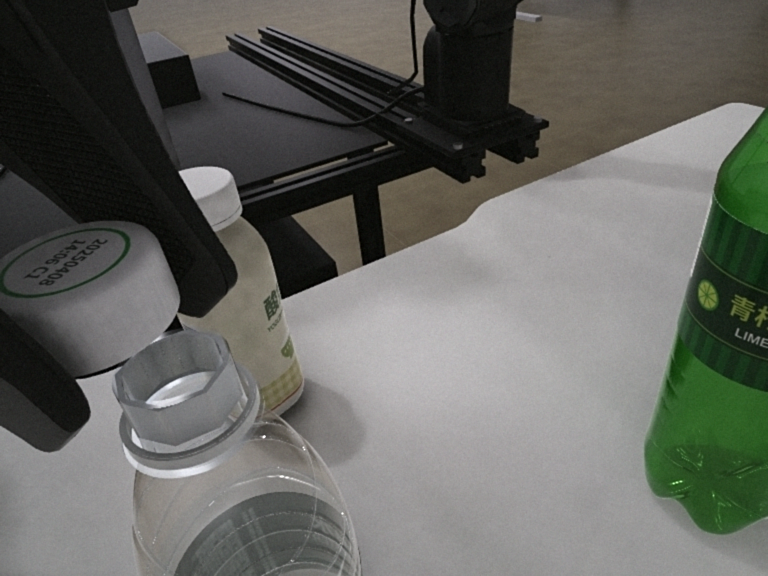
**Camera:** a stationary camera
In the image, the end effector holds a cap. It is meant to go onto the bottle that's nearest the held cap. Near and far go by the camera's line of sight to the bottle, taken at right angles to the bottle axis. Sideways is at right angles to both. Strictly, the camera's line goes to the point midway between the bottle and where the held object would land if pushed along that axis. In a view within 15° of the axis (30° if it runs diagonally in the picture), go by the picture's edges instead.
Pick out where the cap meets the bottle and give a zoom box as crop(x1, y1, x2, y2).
crop(0, 220, 330, 550)
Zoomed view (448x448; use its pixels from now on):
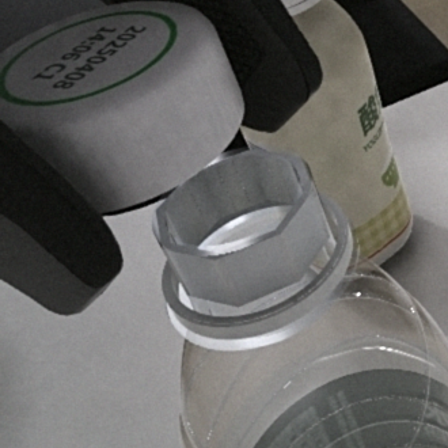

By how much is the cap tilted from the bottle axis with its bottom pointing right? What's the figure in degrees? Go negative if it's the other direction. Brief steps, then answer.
Bottom at (134, 137)
10 mm back along its center line: (103, 80)
If it were straight, that would be at (104, 80)
The difference has a component of 0.5 px left
At about 8.35 px/mm, that's 0.5 / 8.35 = 0.1 mm
Its rear end leans asin(0.1 / 10) = 1° that way, so its bottom points right
=> 1

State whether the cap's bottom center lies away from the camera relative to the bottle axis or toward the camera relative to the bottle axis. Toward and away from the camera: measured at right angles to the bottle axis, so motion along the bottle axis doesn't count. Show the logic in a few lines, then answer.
Bottom at (134, 137), bottle at (232, 196)
Gap along the axis ≈ 17.8 mm
Pushed straight on, it lands at (179, 225)
Its miss has a component of 4.5 px toward the camera
Scale that way ≈ 3.89 px/mm
Offset = 4.5 / 3.89 = 1.2 mm
=> toward
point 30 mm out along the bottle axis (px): (162, 39)
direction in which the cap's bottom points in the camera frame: [0.10, 0.80, 0.59]
